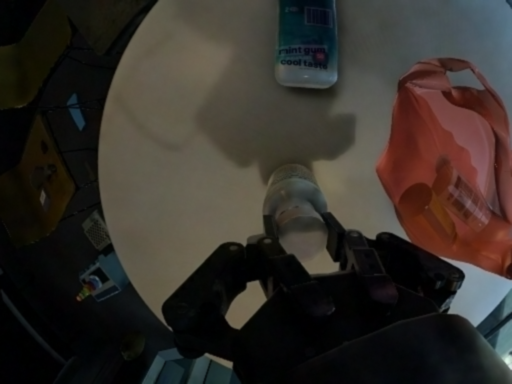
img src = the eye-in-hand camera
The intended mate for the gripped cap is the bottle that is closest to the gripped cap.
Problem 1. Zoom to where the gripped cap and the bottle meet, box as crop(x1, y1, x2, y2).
crop(240, 170, 340, 270)
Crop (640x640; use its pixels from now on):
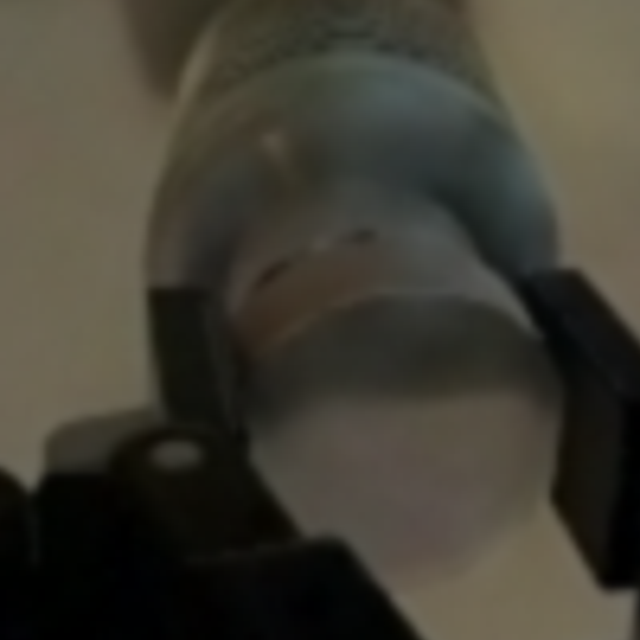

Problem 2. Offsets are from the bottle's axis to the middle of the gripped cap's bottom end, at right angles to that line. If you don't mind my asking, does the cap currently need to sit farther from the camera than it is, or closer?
closer

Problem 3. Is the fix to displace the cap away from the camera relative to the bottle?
No
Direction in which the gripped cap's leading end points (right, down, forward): [-0.03, -0.35, 0.94]
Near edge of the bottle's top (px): (348, 232)
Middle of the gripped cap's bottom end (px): (372, 394)
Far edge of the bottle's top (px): (372, 465)
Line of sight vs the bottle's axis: 28°
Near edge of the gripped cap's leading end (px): (357, 240)

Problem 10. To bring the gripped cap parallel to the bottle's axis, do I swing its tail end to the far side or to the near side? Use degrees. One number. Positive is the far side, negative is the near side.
-3
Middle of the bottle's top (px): (361, 353)
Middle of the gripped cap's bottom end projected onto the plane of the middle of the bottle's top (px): (369, 364)
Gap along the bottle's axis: 7 mm
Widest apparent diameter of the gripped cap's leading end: 343 px
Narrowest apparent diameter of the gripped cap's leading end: 286 px
